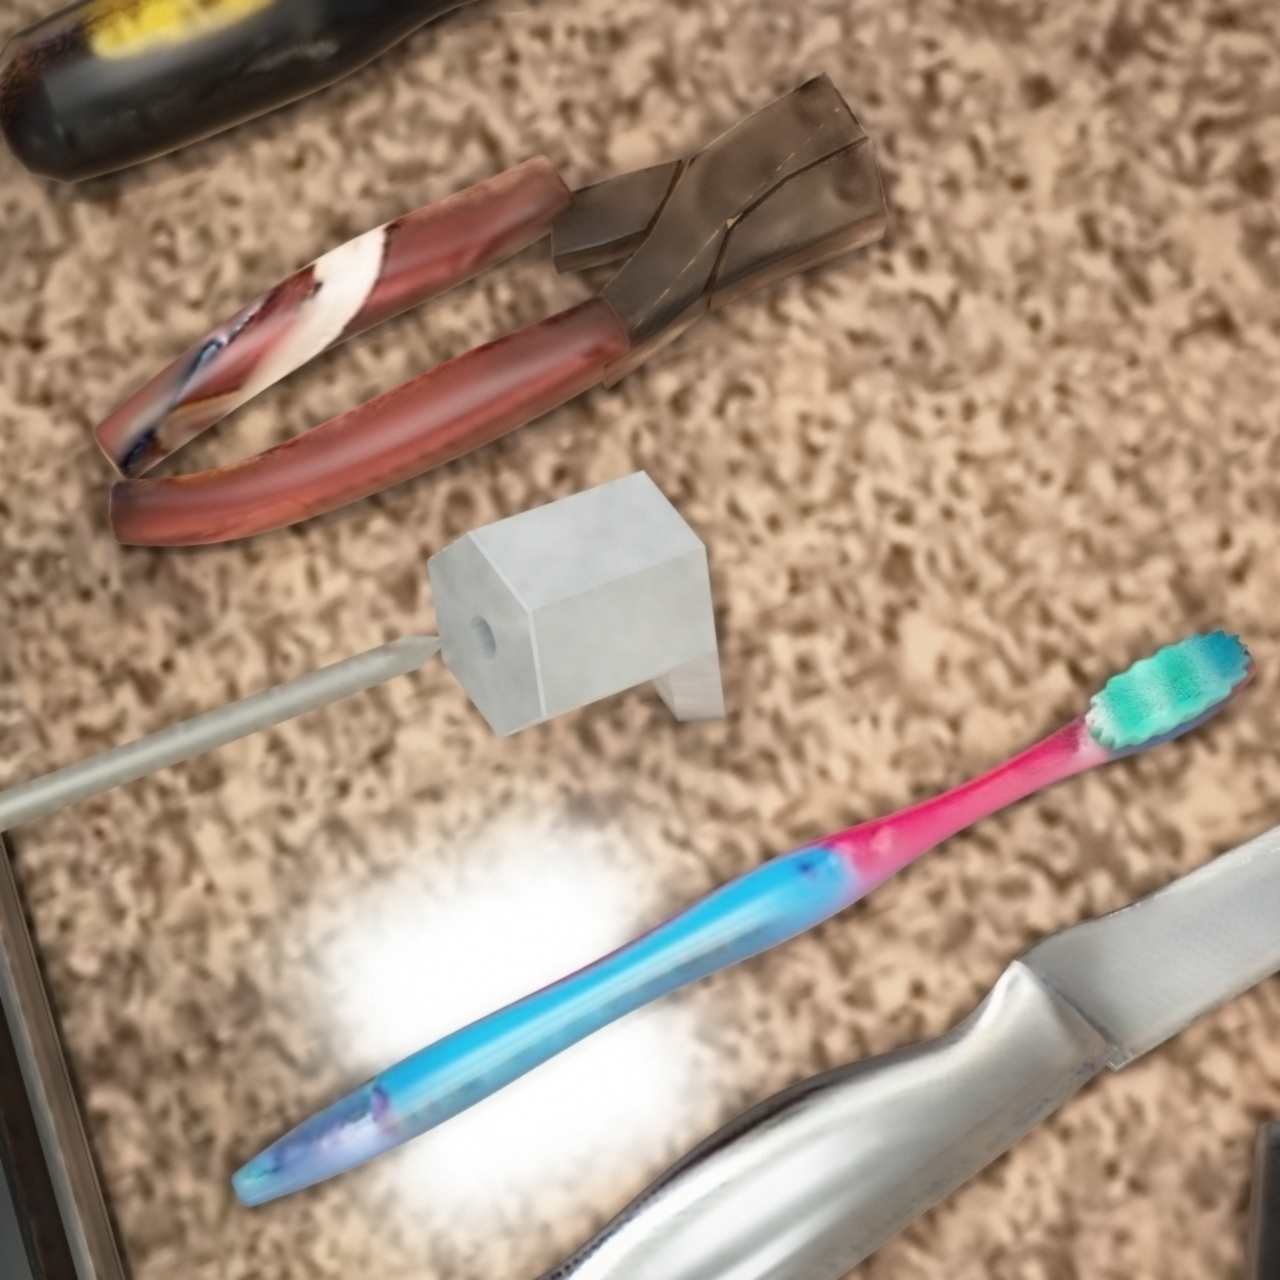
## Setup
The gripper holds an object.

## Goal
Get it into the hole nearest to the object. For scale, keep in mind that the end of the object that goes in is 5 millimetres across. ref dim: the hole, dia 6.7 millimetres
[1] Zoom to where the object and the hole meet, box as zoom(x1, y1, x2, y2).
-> zoom(200, 470, 530, 800)
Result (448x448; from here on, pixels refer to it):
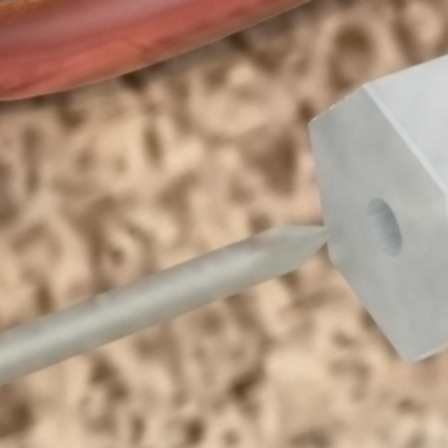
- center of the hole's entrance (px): x=384, y=227
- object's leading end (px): x=327, y=231
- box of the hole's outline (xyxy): [368, 197, 401, 256]
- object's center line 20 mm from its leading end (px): x=154, y=300
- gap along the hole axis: 4.8 mm
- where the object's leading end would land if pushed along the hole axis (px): x=366, y=217
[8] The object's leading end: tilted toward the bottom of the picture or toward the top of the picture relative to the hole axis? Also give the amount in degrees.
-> 1° up
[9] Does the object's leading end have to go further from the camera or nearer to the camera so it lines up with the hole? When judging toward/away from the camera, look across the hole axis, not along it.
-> nearer
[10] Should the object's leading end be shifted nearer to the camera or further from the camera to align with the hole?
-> nearer
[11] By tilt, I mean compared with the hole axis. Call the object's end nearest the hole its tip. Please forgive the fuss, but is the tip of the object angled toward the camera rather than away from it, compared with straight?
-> Yes
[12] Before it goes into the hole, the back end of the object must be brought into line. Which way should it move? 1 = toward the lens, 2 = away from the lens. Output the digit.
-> 1
